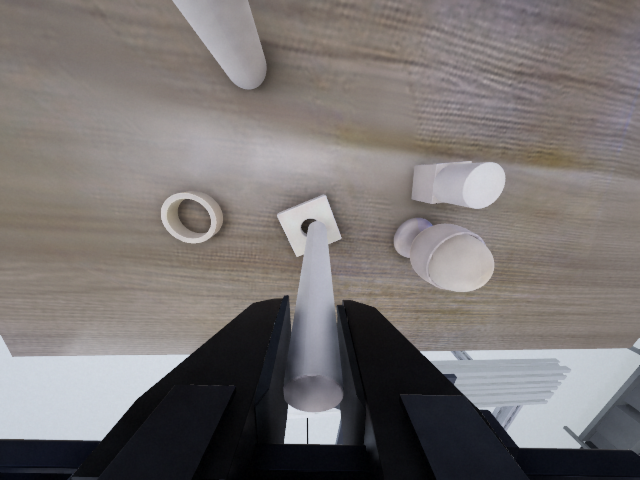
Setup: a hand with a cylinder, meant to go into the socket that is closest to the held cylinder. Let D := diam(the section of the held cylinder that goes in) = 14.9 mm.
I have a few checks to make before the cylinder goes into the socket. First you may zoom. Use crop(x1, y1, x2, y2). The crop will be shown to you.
crop(250, 190, 350, 290)
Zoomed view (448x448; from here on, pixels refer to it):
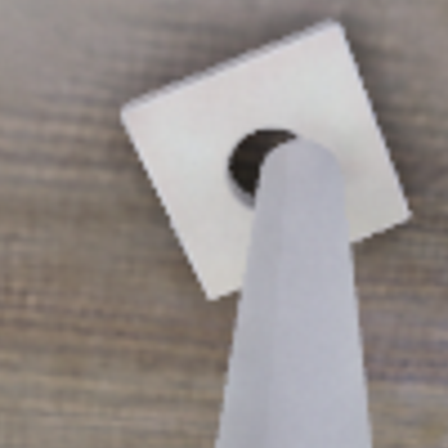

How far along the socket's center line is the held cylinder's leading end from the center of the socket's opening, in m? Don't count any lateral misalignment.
Can't tell exactly from this far: probably 0.0130 to 0.0310 m. A closer look would settle it.
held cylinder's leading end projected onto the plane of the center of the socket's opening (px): (293, 154)
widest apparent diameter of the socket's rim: 87 px
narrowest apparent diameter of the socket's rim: 83 px

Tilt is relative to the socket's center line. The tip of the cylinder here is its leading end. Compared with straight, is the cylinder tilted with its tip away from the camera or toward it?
It's tilted with its tip toward the camera.

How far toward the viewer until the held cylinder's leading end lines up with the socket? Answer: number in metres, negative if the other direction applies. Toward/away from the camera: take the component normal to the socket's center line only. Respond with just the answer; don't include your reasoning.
-0.0021

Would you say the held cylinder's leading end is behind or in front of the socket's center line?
in front
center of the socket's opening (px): (271, 171)
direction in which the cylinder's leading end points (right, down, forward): [0.01, -0.39, 0.92]
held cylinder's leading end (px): (301, 178)

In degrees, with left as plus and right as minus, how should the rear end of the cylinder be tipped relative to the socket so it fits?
-7°

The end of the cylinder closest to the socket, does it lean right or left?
It leans right.
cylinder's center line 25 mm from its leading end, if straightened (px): (316, 224)
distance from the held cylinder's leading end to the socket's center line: 0.0055 m
